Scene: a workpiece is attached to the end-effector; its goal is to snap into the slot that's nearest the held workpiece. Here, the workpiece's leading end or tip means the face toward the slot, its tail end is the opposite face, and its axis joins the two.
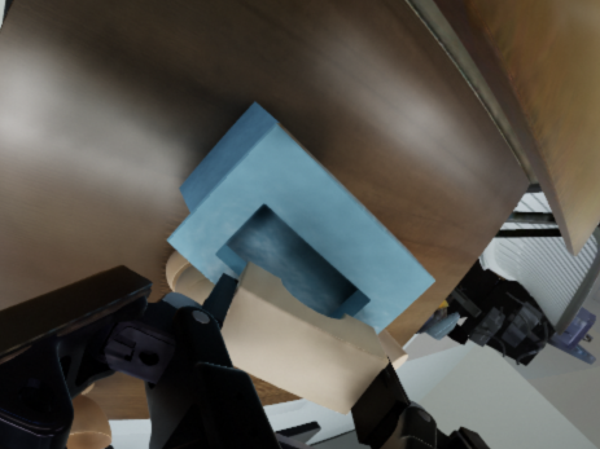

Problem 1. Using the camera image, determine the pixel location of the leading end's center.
[295, 323]

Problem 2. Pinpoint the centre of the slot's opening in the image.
[294, 279]

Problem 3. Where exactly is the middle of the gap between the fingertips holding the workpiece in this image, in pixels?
[294, 333]

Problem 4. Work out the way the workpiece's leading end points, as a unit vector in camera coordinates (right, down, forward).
[-0.07, -0.07, 0.99]

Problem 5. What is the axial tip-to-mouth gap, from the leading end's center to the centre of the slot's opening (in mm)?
3 mm

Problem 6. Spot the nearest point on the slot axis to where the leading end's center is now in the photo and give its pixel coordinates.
[294, 282]

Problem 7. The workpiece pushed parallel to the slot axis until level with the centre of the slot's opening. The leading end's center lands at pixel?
[295, 319]

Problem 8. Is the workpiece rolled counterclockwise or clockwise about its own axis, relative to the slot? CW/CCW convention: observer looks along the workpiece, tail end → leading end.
Counterclockwise

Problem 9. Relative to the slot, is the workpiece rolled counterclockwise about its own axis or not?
Yes

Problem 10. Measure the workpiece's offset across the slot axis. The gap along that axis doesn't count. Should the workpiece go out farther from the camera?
No

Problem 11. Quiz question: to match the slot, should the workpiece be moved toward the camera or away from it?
Toward it

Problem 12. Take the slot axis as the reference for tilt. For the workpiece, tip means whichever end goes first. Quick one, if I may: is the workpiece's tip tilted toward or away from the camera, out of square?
Away

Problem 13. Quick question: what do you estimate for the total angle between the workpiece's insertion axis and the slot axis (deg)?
4°
